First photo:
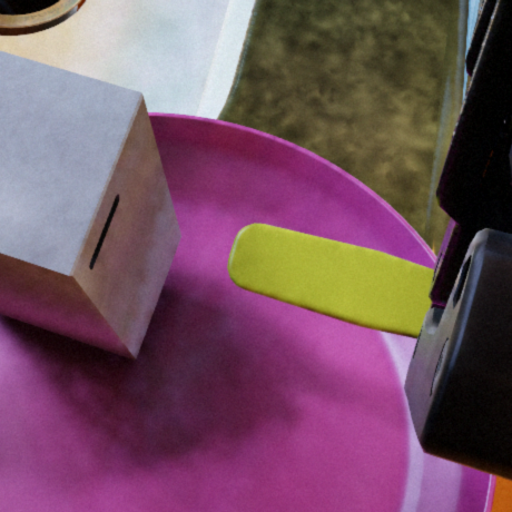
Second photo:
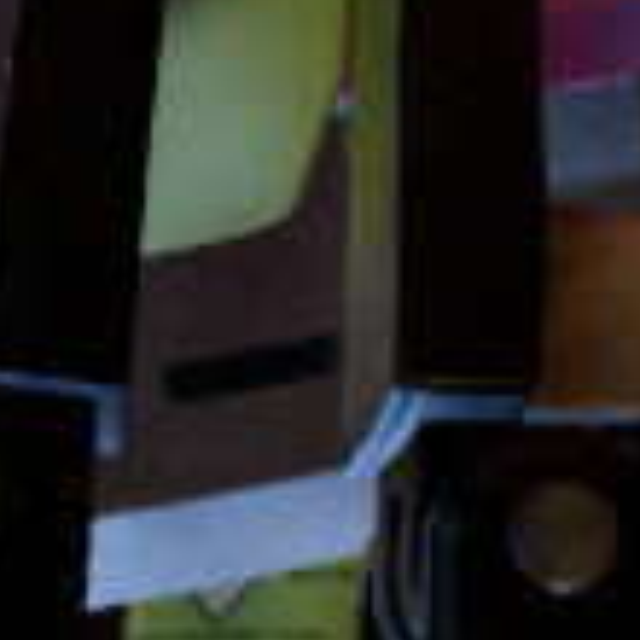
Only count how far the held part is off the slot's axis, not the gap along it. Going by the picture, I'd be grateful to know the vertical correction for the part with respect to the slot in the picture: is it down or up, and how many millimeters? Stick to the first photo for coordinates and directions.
Down, 4.4 mm

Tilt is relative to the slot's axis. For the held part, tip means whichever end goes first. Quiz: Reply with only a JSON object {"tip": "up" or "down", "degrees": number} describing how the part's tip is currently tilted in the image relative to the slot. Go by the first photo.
{"tip": "down", "degrees": 2}

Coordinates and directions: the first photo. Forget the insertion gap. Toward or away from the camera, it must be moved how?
Toward the camera

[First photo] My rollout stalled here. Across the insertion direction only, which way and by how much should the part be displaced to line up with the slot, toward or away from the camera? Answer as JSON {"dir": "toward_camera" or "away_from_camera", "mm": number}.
{"dir": "toward_camera", "mm": 6.6}
